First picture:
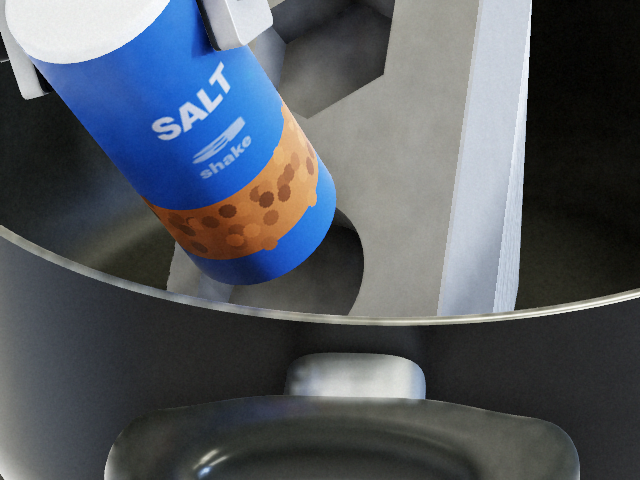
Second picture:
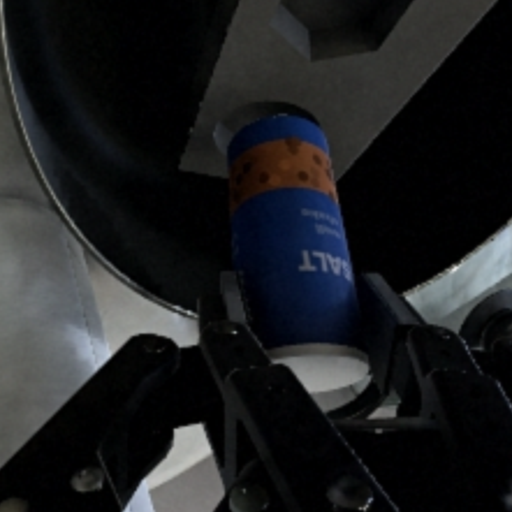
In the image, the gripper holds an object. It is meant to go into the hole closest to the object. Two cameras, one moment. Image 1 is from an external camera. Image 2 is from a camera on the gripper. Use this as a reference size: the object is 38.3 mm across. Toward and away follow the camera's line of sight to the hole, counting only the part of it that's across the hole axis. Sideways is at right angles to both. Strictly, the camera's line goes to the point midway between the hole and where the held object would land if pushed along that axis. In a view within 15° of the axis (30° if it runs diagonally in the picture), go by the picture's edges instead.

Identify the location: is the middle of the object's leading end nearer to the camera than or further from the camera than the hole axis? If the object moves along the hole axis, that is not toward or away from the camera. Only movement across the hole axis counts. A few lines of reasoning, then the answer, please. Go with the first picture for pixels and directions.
The first picture: leading end at [261, 217], hole at [279, 279]
The second picture: leading end at [276, 149], hole at [267, 136]
Let g be the gap along the axis, d the offset away from the first picture's camera, and s the offset downward in the first picture
s ≈ -7.5 mm
In the first picture it looks 13.1 mm out along the axis: 0.6 g + 0.8 d + 0.01 s = 13.1
In the second picture it looks 4.9 mm out along the axis: 0.79 g - 0.53 d + 0.3 s = 4.9
Solving: g = 13.4 mm, d = 6.4 mm
Answer: Further
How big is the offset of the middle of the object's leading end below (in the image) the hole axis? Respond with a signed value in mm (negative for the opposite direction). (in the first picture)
-7.5
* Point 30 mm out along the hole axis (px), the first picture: [222, 224]
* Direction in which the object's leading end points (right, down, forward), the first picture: [0.36, 0.52, 0.77]
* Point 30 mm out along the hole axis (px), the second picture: [267, 198]
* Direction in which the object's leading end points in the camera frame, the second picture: [-0.02, -0.83, 0.55]
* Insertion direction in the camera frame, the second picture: [0.04, -0.88, 0.47]
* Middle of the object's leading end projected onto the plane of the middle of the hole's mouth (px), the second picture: [275, 122]
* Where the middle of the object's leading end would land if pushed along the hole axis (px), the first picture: [285, 241]
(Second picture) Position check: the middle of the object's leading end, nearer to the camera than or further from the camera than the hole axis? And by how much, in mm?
9.3 mm nearer
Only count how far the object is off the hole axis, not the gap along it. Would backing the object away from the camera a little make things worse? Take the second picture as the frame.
No
